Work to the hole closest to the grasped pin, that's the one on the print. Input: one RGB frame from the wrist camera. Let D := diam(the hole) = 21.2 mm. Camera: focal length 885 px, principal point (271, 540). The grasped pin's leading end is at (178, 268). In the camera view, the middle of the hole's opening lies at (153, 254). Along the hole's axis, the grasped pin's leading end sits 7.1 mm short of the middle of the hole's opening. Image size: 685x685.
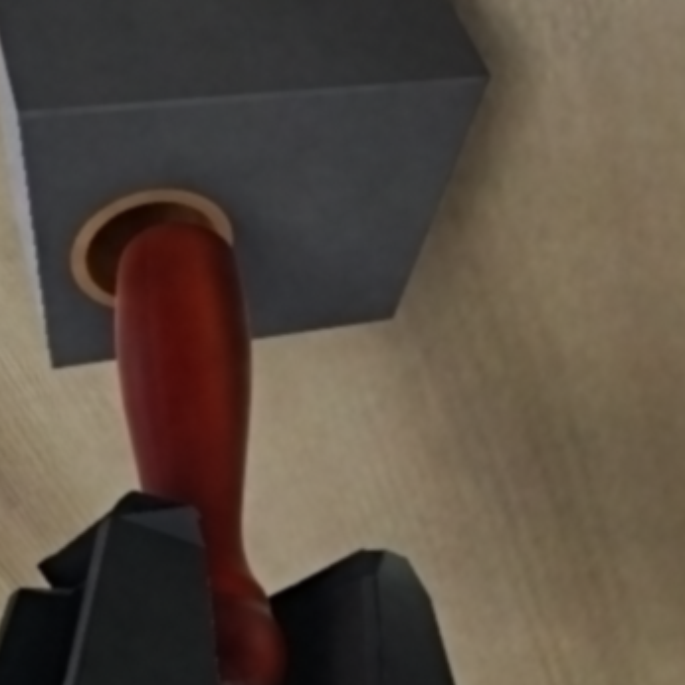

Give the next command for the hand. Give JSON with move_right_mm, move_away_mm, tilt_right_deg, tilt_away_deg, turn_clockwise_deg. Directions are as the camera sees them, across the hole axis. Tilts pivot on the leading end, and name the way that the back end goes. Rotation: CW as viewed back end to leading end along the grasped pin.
{"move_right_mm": -3.1, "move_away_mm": 3.6, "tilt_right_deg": 10, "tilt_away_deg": 9, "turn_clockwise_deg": 0}
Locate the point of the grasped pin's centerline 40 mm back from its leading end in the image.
(193, 487)
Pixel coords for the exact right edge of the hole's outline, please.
(218, 234)
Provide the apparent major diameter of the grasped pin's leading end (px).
121 px
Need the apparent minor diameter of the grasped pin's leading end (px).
94 px
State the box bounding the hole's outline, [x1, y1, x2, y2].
[85, 201, 218, 300]
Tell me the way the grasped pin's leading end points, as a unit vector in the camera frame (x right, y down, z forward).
[-0.10, -0.85, 0.52]
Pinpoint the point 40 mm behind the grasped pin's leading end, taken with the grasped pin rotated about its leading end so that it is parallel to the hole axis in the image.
(251, 498)
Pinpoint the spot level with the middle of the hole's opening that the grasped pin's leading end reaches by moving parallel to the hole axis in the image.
(167, 232)
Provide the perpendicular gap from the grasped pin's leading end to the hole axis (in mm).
5 mm
